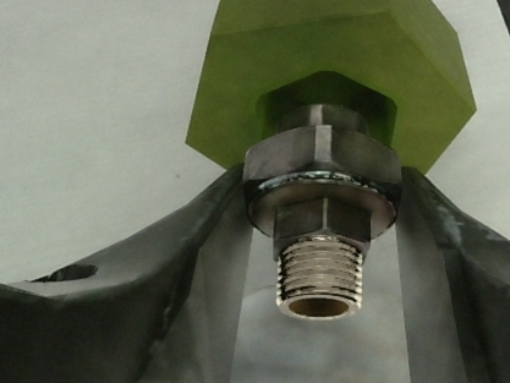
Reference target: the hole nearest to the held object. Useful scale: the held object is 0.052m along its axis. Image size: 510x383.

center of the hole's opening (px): (326, 128)
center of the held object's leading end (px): (324, 130)
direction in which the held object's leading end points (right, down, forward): [0.00, -0.80, 0.60]
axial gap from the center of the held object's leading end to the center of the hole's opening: 4.4 mm
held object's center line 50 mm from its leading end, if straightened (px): (319, 292)
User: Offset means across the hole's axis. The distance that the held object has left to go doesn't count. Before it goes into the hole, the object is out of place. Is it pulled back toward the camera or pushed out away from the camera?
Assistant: Pulled back
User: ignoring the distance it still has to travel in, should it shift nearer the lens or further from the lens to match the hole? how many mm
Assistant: further from the lens, 4.0 mm
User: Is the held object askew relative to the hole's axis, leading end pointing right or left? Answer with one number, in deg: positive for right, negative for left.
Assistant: 0
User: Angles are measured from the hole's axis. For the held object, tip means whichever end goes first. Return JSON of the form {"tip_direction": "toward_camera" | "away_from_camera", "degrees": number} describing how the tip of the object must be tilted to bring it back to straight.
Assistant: {"tip_direction": "away_from_camera", "degrees": 6}
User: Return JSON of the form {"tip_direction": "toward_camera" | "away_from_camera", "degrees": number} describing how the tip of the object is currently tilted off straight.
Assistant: {"tip_direction": "toward_camera", "degrees": 6}
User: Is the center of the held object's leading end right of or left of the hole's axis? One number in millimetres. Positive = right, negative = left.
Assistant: -0.5
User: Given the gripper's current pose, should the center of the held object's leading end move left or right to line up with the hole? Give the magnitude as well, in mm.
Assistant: right, 0.5 mm
